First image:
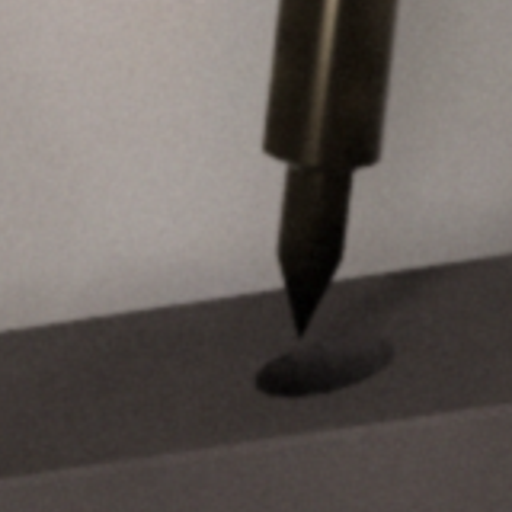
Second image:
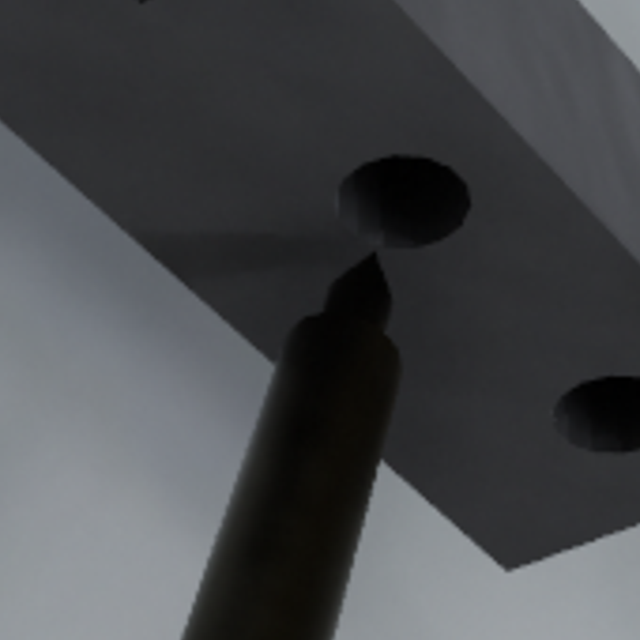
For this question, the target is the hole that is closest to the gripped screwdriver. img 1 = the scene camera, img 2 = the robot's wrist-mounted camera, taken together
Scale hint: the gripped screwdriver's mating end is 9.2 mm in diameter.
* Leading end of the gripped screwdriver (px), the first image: (299, 341)
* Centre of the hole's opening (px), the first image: (326, 365)
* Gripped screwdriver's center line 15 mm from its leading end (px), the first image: (321, 153)
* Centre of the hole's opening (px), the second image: (402, 203)
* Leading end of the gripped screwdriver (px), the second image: (375, 250)
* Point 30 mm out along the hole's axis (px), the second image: (416, 520)
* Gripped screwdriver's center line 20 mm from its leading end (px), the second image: (328, 403)
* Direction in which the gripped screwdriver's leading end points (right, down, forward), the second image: [0.30, -0.47, 0.83]
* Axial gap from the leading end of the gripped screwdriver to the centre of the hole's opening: 0.5 mm
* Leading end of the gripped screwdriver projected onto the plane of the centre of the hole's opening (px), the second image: (375, 246)
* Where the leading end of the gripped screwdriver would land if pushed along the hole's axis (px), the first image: (300, 346)
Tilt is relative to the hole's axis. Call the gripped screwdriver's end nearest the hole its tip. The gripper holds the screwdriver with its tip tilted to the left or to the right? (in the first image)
The tip is tilted to the left.
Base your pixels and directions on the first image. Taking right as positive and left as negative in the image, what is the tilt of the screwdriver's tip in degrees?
-17°
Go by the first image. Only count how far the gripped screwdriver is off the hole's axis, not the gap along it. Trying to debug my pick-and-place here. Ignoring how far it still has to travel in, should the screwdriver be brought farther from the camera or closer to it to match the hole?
Closer
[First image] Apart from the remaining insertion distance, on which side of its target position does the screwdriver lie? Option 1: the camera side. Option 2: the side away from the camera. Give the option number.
2
